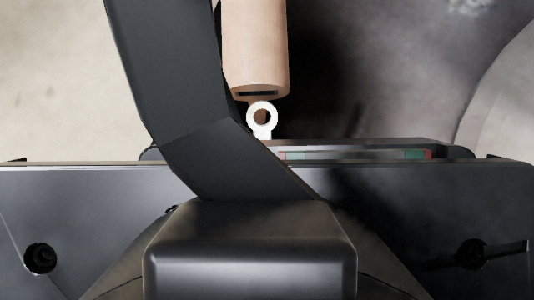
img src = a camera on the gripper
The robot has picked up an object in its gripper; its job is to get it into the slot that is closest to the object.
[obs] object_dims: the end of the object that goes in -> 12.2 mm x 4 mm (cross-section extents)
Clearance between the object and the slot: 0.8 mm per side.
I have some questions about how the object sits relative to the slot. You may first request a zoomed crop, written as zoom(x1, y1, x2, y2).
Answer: zoom(230, 70, 330, 170)
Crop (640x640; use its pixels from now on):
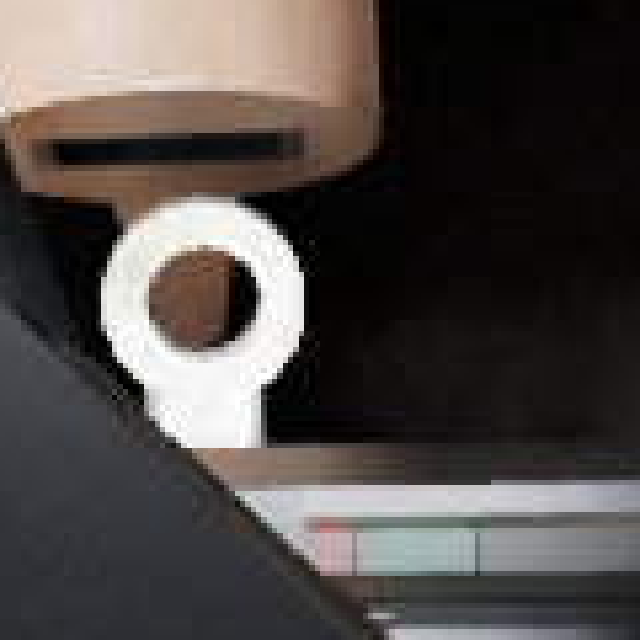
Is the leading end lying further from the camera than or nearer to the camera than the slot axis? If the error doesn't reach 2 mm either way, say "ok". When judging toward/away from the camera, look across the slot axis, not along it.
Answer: Further
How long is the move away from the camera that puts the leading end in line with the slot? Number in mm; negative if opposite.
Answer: -5.2
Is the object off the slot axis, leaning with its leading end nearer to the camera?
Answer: Yes
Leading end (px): (201, 198)
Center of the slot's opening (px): (168, 149)
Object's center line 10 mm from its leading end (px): (204, 360)
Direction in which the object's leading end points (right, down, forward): [-0.02, -0.97, -0.24]
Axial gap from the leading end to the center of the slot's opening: 1.7 mm
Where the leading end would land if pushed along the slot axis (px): (200, 171)
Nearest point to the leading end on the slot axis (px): (169, 177)
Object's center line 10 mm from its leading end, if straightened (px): (207, 359)
